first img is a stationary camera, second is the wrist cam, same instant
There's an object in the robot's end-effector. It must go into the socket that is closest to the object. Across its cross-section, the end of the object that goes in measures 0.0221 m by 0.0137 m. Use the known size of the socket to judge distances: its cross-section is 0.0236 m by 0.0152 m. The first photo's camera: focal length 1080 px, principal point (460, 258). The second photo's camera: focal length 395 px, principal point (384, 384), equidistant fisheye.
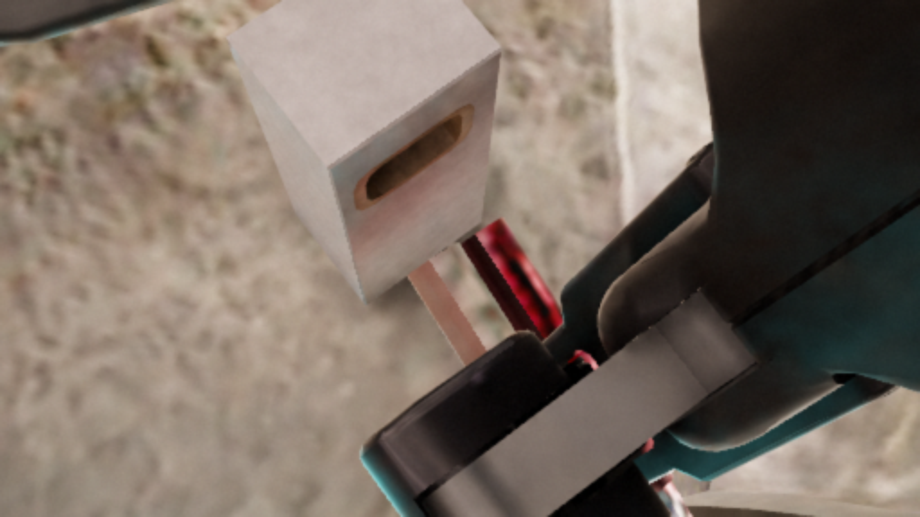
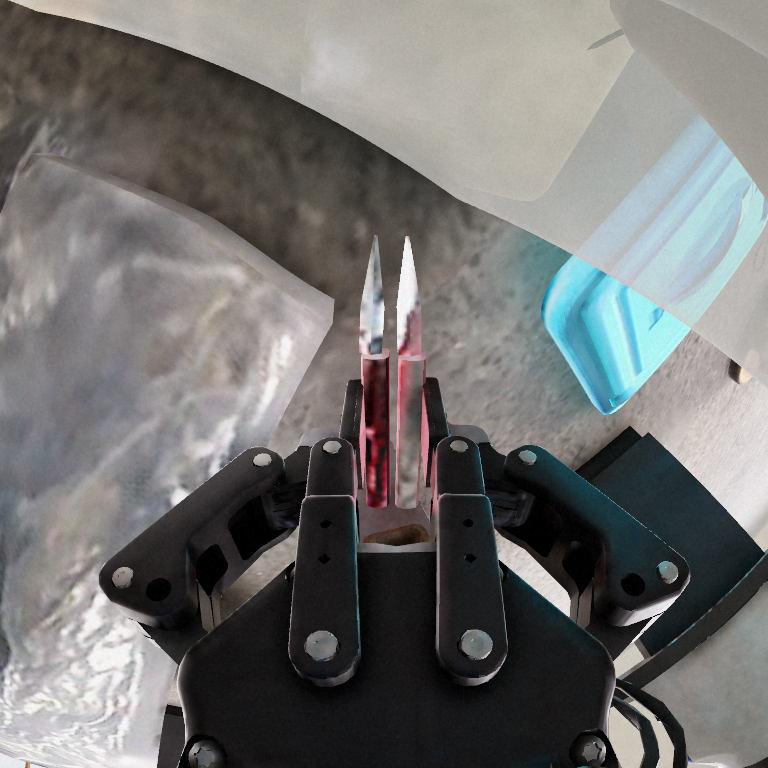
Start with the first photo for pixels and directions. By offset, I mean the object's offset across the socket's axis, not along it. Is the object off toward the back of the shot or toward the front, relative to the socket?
Toward the back
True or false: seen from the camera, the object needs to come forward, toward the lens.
True
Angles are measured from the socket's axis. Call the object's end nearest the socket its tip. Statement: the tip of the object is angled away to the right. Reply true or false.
true
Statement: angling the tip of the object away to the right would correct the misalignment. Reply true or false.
false
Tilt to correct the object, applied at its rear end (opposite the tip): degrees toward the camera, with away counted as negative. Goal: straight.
10°
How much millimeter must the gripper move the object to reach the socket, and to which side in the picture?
4.7 mm to the right
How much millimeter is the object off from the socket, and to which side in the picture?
4.7 mm to the left
